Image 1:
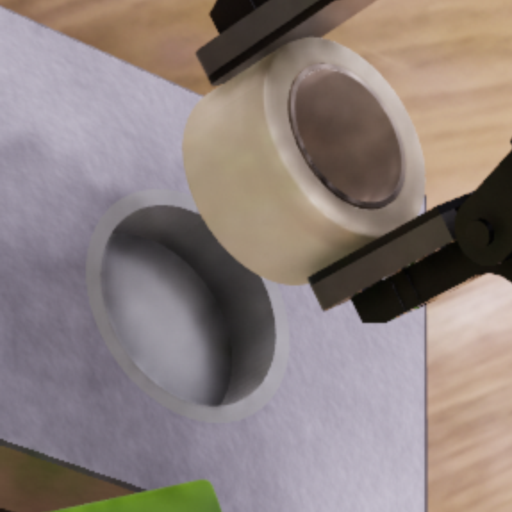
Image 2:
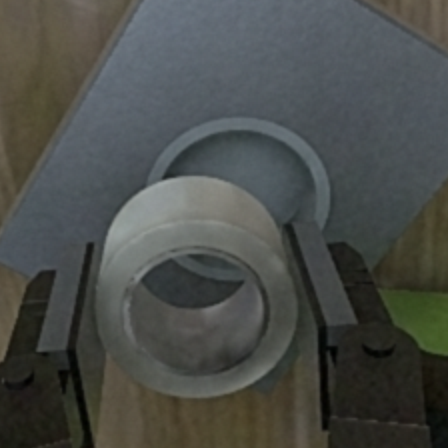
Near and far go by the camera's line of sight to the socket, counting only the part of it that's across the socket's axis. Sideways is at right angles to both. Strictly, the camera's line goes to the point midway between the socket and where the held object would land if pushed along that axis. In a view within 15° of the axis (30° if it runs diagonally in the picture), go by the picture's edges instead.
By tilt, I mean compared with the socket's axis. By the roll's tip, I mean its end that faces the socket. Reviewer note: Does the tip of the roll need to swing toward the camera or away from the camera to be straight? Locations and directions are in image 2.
The tip needs to swing 4° toward the camera.

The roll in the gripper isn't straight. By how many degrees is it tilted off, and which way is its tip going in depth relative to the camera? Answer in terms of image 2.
4°, tip away from the camera

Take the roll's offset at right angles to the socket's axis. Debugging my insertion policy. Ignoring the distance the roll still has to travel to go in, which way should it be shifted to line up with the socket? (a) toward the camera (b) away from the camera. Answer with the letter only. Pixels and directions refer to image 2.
b

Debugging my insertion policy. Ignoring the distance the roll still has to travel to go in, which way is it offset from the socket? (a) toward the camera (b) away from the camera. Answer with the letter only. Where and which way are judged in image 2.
a

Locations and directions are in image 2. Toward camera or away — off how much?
2.6 mm toward the camera.

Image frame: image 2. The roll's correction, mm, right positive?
11.6 mm

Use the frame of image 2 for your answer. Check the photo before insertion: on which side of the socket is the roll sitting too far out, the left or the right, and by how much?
The left, 11.6 mm
